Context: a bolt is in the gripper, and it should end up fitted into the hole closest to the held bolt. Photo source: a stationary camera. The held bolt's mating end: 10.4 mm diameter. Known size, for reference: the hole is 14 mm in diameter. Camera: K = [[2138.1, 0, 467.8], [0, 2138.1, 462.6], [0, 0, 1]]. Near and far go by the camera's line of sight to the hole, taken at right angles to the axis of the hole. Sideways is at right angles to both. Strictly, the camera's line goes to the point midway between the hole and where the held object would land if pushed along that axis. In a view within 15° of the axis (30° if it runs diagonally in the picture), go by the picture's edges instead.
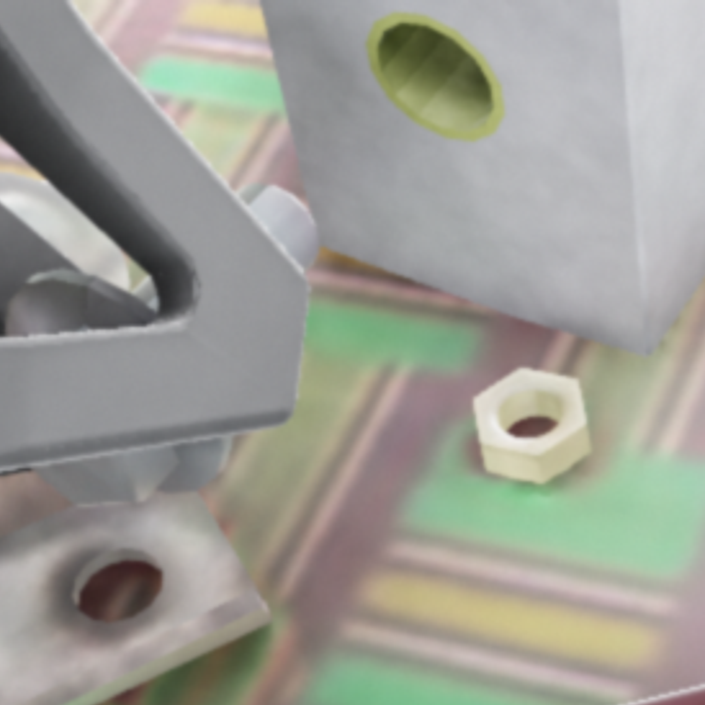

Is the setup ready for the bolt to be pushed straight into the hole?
Not yet. Tilt the bolt's tail end 4° to the right and 6° further from the camera, pivoting on its leading end. Move the bolt 0.25 cm to the right and 0.59 cm nearer to the camera. Then push it straight in.
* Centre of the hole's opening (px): (434, 78)
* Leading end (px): (283, 219)
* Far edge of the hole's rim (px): (408, 108)
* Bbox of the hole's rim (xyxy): [377, 23, 492, 130]
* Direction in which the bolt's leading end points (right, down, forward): [0.51, -0.63, 0.59]
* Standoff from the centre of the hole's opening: 2.12 cm
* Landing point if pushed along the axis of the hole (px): (394, 88)
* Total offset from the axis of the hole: 0.64 cm
